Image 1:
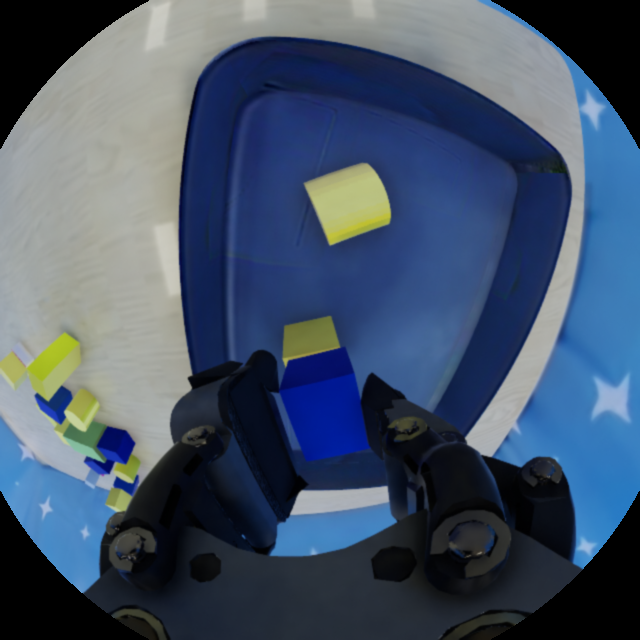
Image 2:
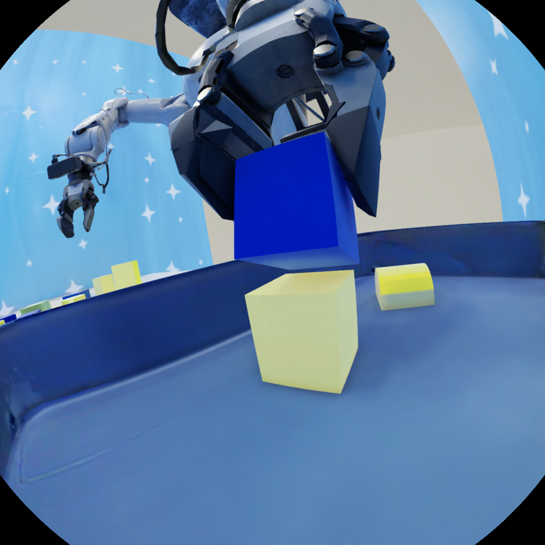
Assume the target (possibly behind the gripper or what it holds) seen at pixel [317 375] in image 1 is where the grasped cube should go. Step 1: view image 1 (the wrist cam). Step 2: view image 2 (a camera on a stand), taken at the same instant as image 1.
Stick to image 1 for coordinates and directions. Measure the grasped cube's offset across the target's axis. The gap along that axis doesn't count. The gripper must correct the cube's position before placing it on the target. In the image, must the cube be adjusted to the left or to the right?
To the left
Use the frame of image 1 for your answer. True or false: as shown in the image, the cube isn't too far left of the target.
True
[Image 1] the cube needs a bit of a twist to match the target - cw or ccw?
cw
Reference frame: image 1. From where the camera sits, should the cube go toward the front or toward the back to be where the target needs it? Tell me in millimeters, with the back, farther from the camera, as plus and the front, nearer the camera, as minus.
-2.4 mm
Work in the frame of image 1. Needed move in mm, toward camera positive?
2.4 mm
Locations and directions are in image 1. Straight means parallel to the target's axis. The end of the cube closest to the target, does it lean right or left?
It leans right.
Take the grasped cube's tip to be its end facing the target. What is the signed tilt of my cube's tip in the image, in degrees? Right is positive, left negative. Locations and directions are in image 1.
2°
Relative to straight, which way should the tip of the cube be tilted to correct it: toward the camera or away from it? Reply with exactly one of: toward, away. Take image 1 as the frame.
toward
